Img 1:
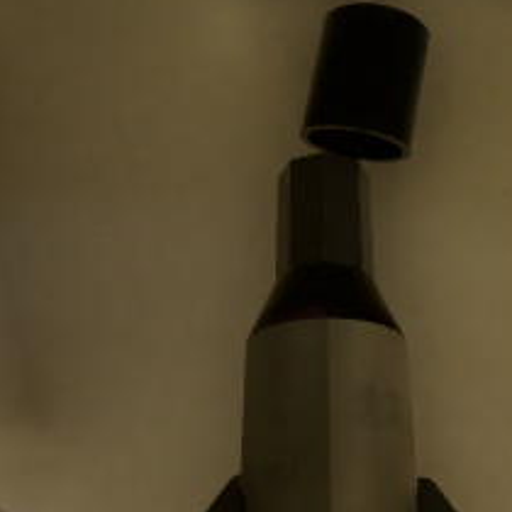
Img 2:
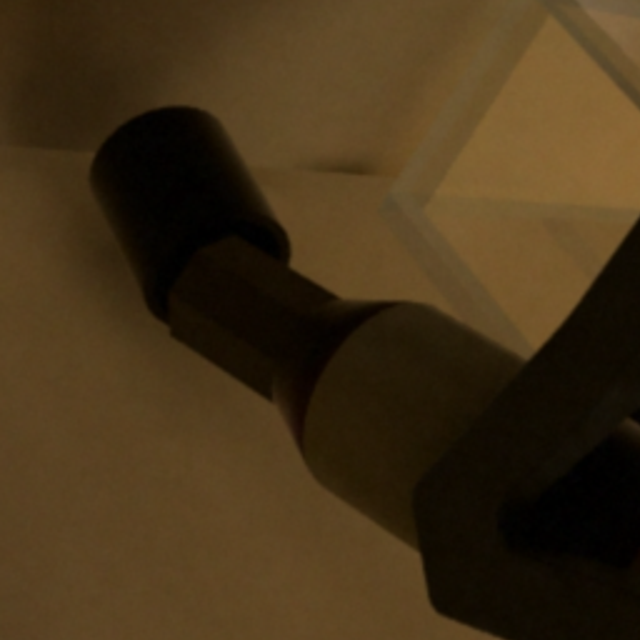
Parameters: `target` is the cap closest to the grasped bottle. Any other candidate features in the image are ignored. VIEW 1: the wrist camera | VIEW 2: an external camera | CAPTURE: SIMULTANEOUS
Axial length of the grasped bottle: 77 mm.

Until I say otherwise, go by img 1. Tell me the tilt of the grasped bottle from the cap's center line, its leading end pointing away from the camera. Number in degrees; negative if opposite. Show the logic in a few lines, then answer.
If it were straight, the grasped bottle would be seen about 77° from end-on
It's seen about 58° from end-on
Its rear end leans 77 - 58 = 19° toward the camera, so its leading end points away from the camera
Answer: 19
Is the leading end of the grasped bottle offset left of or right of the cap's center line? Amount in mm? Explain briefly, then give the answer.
Leading end at [323, 177], cap at [354, 145]
Gap along the axis ≈ 7.5 mm
Pushed straight in, it lands at [330, 138]
Its miss has a component of 24.7 px left
Scale that way ≈ 5.41 px/mm
Offset = 24.7 / 5.41 = 4.6 mm
Answer: Left, 4.6 mm
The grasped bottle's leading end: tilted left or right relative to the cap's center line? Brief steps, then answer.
Leading end at [323, 177]
50 mm back along its center line: [327, 467]
If it were straight, that would be at [268, 462]
The difference has a component of 56.8 px right
At about 6.39 px/mm, that's 56.8 / 6.39 = 8.9 mm
Its rear end leans asin(8.9 / 50) = 10° that way, so its leading end points left
Answer: Left
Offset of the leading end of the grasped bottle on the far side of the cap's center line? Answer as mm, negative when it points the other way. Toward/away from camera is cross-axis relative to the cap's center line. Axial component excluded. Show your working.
Img 1: leading end at [323, 177], cap at [354, 145]
Img 2: leading end at [216, 294], cap at [218, 271]
Let g be the gap along the axis, d the offset away from img 1's camera, and s the offset to the right in img 1
s ≈ -4.6 mm
In img 1 it looks 6.7 mm out along the axis: 0.96 g + 0.28 d + 0.01 s = 6.7
In img 2 it looks -1.6 mm across the axis (right is positive): -0.77 d + 0.63 s = -1.6
Solving: g = 7.5 mm, d = -1.7 mm
Answer: -1.7
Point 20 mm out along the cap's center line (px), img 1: [335, 250]
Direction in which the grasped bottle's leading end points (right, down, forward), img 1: [0.00, -0.86, 0.51]
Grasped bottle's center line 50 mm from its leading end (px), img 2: [490, 466]
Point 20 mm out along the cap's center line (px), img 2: [273, 373]
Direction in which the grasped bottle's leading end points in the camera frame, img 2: [-0.70, -0.38, 0.61]
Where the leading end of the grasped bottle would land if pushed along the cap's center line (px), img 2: [196, 256]
